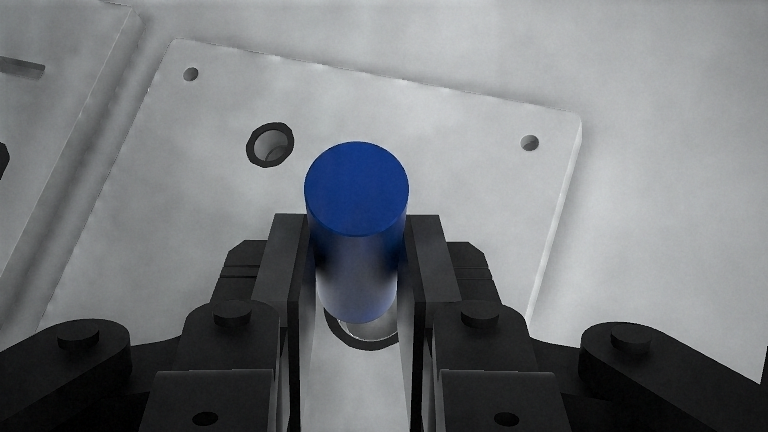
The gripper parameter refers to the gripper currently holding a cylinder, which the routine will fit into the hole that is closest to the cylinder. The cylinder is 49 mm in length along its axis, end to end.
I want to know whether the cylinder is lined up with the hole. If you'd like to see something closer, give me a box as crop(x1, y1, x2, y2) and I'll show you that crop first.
crop(200, 132, 500, 432)
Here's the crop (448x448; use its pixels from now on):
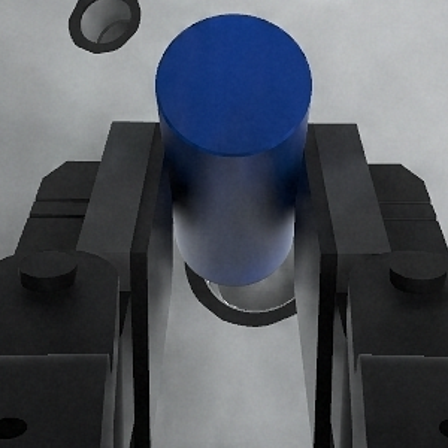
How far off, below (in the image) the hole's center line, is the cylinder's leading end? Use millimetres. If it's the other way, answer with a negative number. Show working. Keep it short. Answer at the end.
Lower end at (234, 230), hole at (258, 255)
Gap along the axis ≈ 17.0 mm
Pushed straight in, it lands at (261, 267)
Its miss has a component of 12.5 px toward the bottom of the picture
Scale that way ≈ 6.52 px/mm
Offset = 12.5 / 6.52 = 1.9 mm
Final answer: 1.9
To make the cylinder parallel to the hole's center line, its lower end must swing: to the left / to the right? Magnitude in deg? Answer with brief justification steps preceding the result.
Lower end at (234, 230)
30 mm back along its center line: (234, 150)
If it were straight, that would be at (173, 147)
The difference has a component of 59.1 px to the right
At about 8.45 px/mm, that's 59.1 / 8.45 = 7.0 mm
Its rear end leans asin(7.0 / 30) = 13° that way, so its lower end points to the left
Final answer: 13° right
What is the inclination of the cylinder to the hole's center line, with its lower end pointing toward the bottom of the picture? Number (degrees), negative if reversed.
-1
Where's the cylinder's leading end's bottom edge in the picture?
(233, 287)
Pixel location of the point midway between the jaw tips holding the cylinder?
(233, 223)
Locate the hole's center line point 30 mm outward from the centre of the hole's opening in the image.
(206, 183)
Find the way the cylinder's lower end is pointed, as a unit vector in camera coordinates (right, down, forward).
[-0.03, 0.38, 0.93]
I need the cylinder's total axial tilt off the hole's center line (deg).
14
